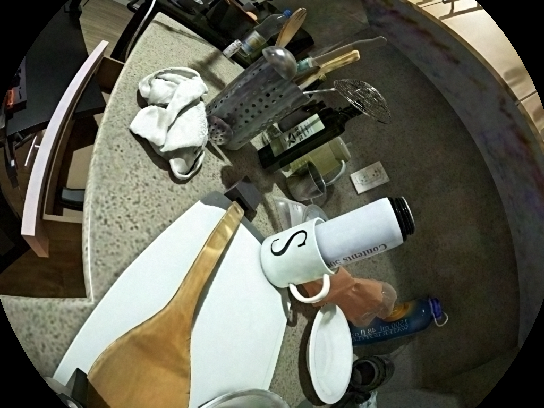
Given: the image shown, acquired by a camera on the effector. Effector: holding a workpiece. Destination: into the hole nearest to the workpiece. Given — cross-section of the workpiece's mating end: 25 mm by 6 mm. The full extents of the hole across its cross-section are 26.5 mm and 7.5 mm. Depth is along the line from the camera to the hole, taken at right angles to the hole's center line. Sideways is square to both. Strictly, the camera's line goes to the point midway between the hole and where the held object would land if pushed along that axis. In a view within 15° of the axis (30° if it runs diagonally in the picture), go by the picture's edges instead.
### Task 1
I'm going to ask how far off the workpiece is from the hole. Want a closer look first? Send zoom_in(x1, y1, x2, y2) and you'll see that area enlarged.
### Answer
zoom_in(190, 170, 290, 270)
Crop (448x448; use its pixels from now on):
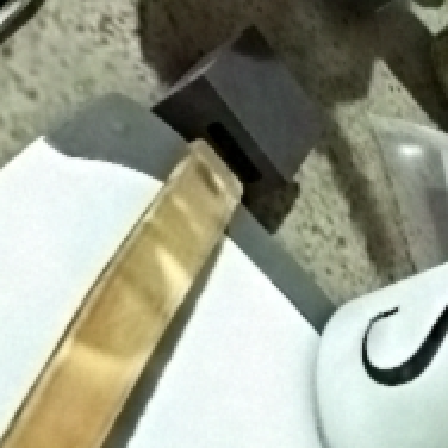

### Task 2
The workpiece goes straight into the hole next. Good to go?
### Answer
Not yet. Swing the workpiece's tail end 3.3° to the left and 14.6° away from the viewer, pivoting on its leading end. Roll it 2.1° clockwise, as seen from its tail end. Move the workpiece 1.7 mm to the right and 1.4 mm away from the viewer. Then push it straight in.

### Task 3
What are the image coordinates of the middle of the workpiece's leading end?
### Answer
(217, 165)

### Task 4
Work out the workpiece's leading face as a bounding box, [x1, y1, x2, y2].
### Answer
[193, 137, 242, 192]

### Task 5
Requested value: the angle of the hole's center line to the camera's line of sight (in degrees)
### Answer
38.9

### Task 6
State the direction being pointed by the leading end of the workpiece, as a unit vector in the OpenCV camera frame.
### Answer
[0.07, -0.36, 0.93]

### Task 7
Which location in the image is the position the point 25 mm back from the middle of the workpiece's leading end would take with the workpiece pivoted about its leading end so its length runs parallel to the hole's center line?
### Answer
(187, 204)

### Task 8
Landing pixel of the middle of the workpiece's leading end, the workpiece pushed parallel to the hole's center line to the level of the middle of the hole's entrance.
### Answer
(232, 147)

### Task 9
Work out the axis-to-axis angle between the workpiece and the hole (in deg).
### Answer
14.9
